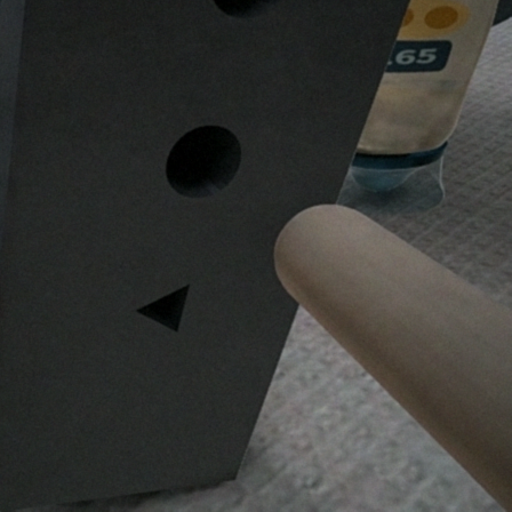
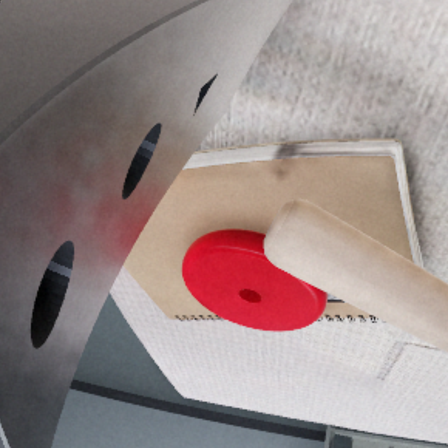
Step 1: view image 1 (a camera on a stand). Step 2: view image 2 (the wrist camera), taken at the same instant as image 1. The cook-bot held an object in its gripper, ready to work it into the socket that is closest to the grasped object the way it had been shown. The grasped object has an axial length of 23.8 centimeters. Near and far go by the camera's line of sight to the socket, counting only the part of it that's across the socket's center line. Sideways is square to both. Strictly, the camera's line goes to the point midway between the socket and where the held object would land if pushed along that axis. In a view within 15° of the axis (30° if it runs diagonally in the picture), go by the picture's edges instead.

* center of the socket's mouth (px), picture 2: [141, 161]
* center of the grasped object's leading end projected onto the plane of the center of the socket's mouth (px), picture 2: [139, 161]
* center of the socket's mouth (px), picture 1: [204, 162]
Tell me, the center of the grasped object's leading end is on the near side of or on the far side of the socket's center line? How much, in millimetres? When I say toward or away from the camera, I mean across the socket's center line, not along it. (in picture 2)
near side, 2.0 mm
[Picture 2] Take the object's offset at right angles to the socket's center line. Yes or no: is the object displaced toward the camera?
Yes
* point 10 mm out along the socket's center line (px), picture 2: [181, 179]
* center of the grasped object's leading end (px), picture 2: [272, 222]
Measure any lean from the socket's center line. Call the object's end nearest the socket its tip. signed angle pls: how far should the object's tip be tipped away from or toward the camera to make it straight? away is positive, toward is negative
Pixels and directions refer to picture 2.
-2°
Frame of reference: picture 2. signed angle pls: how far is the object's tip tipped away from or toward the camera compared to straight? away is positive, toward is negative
+2°
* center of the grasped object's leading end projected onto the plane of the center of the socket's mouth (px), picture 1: [210, 155]
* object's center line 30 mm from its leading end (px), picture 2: [389, 284]
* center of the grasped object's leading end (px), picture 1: [306, 239]
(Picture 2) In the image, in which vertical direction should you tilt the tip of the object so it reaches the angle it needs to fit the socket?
Down
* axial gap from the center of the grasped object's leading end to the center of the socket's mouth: 32.4 mm
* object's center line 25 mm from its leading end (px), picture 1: [442, 346]
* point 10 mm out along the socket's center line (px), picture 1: [227, 184]
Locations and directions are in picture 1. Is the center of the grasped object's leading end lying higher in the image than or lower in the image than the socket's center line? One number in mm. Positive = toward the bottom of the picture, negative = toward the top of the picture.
-2.0
